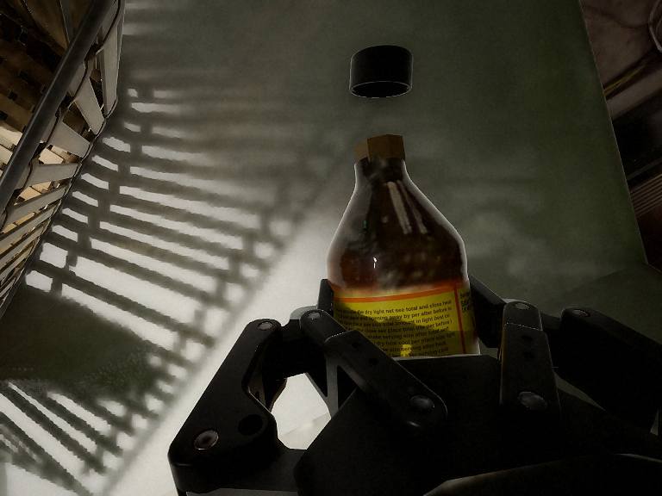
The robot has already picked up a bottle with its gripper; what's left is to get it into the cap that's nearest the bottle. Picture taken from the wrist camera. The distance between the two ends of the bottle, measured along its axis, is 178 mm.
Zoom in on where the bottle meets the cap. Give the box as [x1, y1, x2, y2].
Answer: [230, 20, 540, 330]
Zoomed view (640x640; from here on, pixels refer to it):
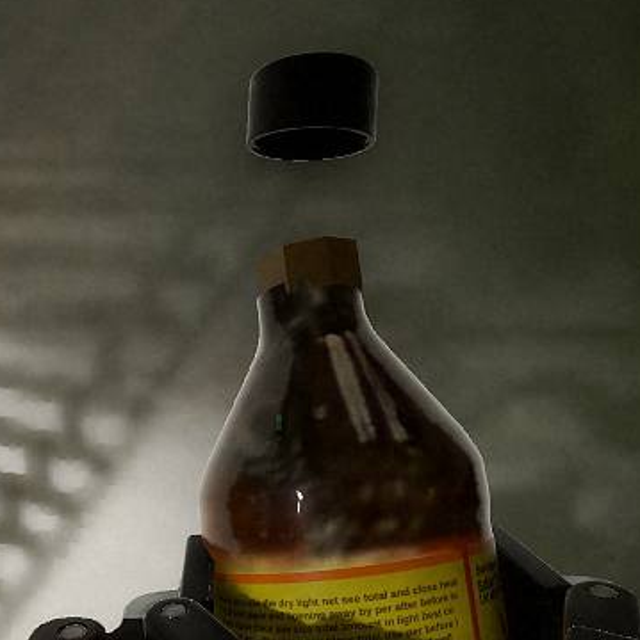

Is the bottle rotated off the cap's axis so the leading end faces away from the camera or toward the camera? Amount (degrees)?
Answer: Away, 13 degrees

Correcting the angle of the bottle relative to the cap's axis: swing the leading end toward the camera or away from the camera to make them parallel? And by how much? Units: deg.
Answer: Toward, 13 degrees

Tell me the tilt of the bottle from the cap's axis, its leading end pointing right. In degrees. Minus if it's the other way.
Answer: -11

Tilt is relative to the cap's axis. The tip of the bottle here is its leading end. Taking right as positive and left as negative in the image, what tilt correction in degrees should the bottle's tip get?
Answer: 11°

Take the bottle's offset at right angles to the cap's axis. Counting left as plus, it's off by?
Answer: -1 mm

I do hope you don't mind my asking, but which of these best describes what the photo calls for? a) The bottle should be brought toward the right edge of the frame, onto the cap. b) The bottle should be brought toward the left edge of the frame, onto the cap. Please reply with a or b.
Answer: b

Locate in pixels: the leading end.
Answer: (307, 256)

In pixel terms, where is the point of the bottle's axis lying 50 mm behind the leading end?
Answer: (336, 451)

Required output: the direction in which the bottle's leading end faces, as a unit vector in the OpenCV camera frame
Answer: [-0.14, -0.99, 0.03]

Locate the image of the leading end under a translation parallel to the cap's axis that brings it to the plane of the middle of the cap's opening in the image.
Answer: (312, 145)

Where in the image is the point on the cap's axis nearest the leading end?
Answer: (304, 256)
